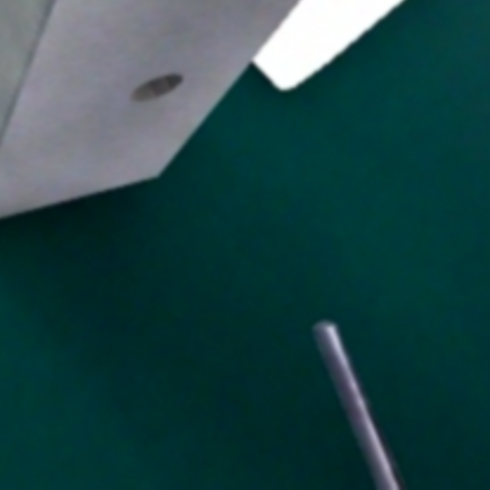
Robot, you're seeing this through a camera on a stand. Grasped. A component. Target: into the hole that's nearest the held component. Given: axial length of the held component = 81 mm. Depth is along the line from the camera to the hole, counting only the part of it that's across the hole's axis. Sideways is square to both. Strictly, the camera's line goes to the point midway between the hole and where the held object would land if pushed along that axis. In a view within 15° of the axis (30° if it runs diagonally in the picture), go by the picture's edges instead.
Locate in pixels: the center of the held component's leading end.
(322, 322)
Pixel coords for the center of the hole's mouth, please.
(156, 88)
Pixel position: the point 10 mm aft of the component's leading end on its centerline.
(367, 430)
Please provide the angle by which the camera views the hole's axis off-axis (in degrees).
71°
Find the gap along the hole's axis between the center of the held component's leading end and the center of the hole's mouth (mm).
28.6 mm
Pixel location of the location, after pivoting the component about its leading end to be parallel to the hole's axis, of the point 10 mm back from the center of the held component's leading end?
(377, 430)
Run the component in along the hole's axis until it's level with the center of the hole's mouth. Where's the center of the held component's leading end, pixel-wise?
(193, 69)
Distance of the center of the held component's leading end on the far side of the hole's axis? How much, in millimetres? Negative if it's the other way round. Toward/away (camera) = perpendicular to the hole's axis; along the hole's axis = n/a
-0.9
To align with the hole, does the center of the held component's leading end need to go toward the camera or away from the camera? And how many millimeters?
away, 0.9 mm
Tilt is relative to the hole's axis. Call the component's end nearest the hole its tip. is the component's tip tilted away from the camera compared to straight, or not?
no
